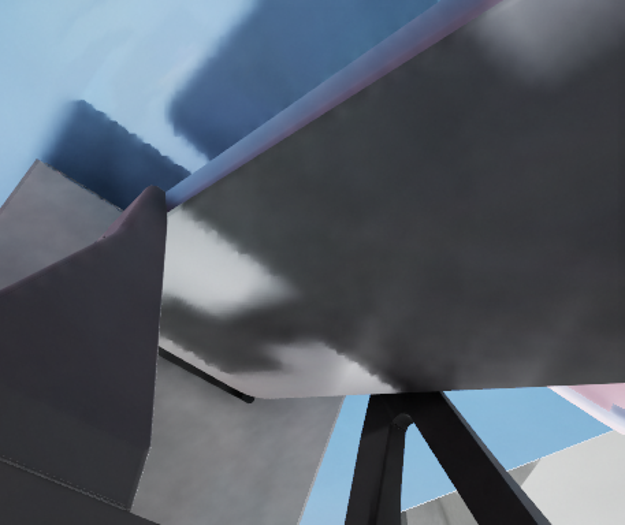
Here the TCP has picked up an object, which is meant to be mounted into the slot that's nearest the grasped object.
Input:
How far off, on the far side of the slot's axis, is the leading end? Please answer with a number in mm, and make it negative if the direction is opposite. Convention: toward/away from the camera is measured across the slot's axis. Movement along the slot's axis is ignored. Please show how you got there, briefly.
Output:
Leading end at (167, 336), slot at (161, 338)
Gap along the axis ≈ 6.2 mm
Pushed straight in, it lands at (162, 337)
Its miss has a component of 0.6 px away from the camera
Scale that way ≈ 2.92 px/mm
Offset = 0.6 / 2.92 = 0.2 mm
=> 0.2

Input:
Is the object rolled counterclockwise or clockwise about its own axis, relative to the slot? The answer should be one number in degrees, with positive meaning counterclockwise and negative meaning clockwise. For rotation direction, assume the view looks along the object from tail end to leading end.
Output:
1

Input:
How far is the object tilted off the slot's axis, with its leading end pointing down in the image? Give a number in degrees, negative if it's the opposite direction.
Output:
1

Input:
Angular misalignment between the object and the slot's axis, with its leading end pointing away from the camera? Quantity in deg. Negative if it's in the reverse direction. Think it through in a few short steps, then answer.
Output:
If it were straight, the object would be seen about 18° from end-on
It's seen about 27° from end-on
Its tail end leans 27 - 18 = 9° away from the camera, so its leading end points towards the camera
=> -9
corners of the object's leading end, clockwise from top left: (77, 266), (254, 372), (245, 396), (61, 292)
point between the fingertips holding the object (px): (285, 299)
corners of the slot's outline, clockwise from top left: (59, 262), (264, 377), (251, 405), (40, 292)
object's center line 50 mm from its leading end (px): (257, 314)
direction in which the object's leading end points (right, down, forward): [-0.61, 0.22, 0.76]
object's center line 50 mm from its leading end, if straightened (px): (229, 324)
